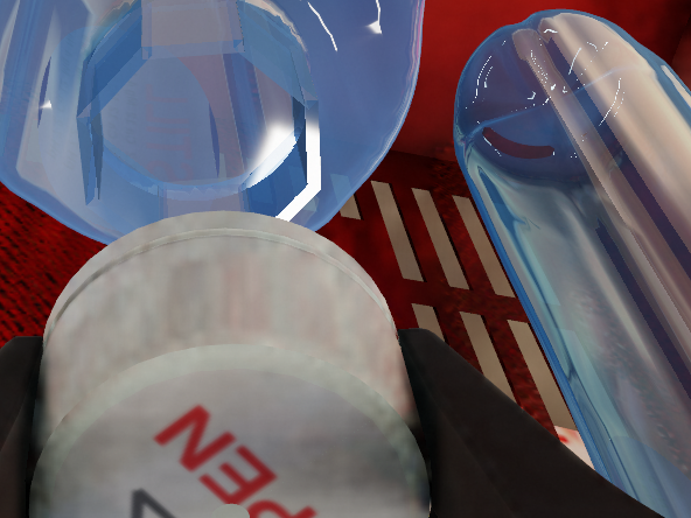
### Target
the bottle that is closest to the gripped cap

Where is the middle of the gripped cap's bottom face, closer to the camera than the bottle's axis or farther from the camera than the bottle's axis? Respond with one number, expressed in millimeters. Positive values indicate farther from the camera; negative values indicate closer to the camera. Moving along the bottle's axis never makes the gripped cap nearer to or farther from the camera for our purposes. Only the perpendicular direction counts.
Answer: +10
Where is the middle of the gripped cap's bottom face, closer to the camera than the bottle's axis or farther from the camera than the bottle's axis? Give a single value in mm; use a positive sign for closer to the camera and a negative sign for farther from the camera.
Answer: -10
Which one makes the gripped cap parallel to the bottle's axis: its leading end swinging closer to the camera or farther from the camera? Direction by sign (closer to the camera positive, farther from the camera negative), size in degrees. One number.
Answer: 0
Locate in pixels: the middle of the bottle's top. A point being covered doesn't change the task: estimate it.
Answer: (200, 153)
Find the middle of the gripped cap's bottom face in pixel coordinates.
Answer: (219, 365)
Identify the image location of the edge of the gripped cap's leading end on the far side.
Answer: (232, 507)
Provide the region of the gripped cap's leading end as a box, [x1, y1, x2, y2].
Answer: [41, 208, 397, 507]
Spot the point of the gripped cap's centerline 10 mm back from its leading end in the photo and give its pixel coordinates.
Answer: (224, 437)
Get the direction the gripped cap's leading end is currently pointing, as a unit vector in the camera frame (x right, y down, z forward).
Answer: [-0.02, -0.38, 0.92]
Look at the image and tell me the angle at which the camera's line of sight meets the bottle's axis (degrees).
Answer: 26
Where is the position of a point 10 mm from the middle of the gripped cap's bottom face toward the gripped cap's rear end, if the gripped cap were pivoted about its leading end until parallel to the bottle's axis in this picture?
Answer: (225, 437)
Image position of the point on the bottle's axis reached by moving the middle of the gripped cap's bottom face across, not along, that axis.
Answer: (211, 274)
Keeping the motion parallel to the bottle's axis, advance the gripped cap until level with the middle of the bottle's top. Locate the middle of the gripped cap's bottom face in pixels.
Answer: (207, 233)
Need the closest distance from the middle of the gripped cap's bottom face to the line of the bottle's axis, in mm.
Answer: 10
